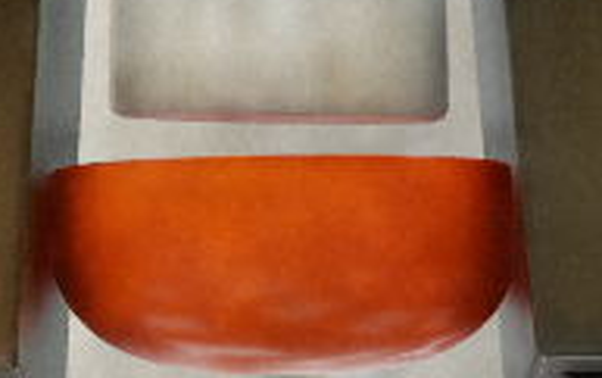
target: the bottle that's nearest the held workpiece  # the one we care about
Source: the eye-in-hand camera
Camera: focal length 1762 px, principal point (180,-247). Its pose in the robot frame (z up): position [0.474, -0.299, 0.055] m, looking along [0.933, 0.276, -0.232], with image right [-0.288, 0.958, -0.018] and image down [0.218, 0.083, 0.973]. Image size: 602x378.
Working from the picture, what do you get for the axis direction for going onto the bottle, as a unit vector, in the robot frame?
[0.00, 0.00, -1.00]

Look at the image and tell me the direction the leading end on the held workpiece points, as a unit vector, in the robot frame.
[0.06, -0.01, -1.00]

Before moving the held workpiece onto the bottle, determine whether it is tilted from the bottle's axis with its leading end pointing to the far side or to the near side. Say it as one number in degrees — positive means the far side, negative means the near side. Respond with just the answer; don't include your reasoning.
3.1

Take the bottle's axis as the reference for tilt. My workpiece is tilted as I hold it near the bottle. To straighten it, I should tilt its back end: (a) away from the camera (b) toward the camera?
a

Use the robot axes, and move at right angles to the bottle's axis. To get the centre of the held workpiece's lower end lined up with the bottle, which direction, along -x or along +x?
+x

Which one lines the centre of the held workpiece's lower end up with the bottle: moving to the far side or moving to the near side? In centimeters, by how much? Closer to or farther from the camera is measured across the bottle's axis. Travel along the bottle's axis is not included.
Unclear from this view: probably between 0.90 cm to the near side and 1.80 cm to the far side. A closer look or another angle would help.

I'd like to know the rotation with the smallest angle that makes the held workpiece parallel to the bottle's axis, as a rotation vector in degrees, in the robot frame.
[1, 3, 0]

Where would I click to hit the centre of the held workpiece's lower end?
(280,169)

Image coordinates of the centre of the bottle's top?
(277,119)

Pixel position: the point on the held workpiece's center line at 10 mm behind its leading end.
(284,335)

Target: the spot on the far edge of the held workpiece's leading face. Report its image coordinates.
(280,181)

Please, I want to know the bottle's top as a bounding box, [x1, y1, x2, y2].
[108, 113, 449, 125]

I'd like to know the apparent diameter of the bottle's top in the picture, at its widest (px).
341 px

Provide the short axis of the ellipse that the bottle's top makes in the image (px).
11 px

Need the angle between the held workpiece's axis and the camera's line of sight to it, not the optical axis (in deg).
86.7°

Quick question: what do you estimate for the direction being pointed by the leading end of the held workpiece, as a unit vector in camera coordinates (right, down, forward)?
[-0.01, -0.96, 0.29]

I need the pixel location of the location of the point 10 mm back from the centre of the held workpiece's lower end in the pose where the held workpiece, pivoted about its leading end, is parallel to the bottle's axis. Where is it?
(279,335)

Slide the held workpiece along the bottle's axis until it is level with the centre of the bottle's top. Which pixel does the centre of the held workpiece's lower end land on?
(280,118)
